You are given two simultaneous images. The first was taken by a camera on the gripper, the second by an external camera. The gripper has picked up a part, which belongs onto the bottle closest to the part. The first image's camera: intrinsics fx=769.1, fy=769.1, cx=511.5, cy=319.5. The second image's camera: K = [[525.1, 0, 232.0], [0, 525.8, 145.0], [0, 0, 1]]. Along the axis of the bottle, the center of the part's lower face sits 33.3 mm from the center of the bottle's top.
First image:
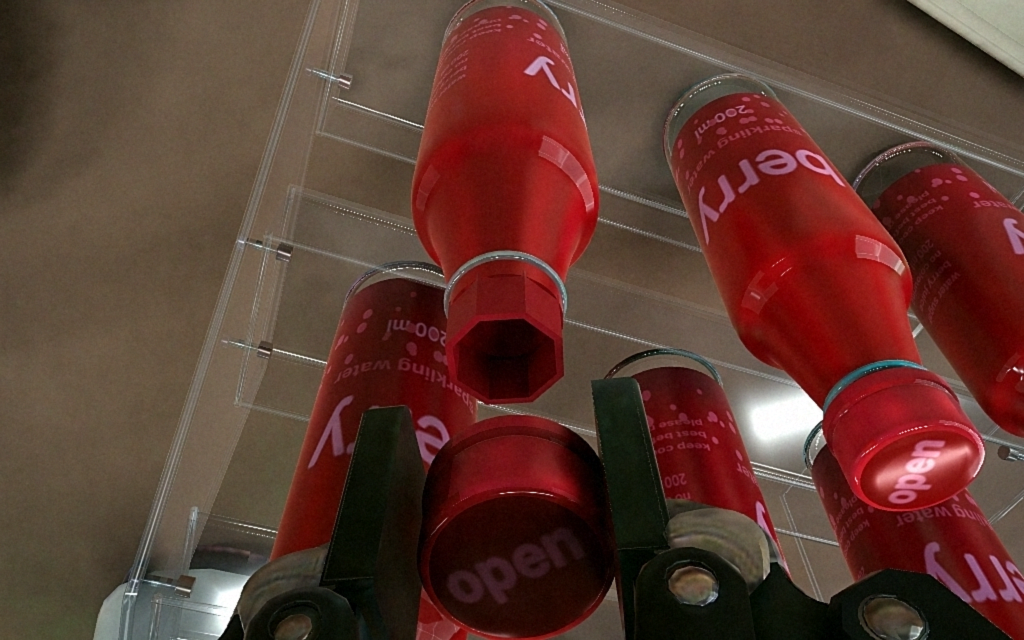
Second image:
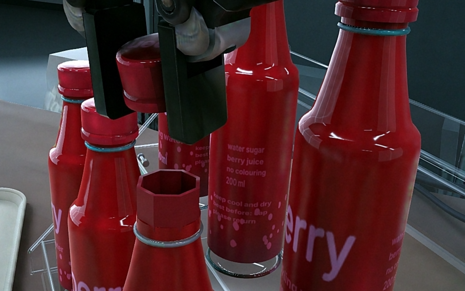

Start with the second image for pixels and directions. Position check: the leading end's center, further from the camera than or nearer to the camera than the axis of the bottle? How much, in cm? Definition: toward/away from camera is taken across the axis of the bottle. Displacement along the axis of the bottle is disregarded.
Further, 0.2 cm
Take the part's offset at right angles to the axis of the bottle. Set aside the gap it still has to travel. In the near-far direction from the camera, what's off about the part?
It's too far from the camera.
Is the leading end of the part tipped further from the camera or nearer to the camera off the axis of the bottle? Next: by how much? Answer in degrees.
Further, 9°
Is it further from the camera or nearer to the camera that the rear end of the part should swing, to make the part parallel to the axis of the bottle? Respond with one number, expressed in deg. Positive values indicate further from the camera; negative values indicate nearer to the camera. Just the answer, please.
+9
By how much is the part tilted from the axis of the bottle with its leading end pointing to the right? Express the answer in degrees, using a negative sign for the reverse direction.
+11
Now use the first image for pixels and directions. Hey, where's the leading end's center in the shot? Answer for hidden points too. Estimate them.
[516, 495]
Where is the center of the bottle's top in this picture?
[505, 360]
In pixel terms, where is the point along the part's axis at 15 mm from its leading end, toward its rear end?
[516, 558]
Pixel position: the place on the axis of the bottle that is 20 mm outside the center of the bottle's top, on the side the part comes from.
[505, 434]
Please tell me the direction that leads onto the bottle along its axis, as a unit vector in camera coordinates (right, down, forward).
[-0.01, -0.59, 0.81]
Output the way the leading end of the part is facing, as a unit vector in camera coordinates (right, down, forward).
[0.00, -0.38, 0.93]
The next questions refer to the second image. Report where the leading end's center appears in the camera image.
[167, 92]
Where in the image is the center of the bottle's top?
[169, 182]
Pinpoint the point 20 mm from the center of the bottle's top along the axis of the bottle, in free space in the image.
[169, 130]
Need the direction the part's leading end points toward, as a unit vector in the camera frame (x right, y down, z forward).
[0.12, 0.84, 0.53]
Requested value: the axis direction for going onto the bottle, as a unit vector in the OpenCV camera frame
[-0.05, 0.93, 0.37]
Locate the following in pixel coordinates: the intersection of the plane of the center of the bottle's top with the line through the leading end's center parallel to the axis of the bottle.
[166, 180]
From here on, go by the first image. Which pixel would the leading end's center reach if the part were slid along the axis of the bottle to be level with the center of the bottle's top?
[514, 362]
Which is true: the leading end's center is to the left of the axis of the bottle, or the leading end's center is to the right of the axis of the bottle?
Right
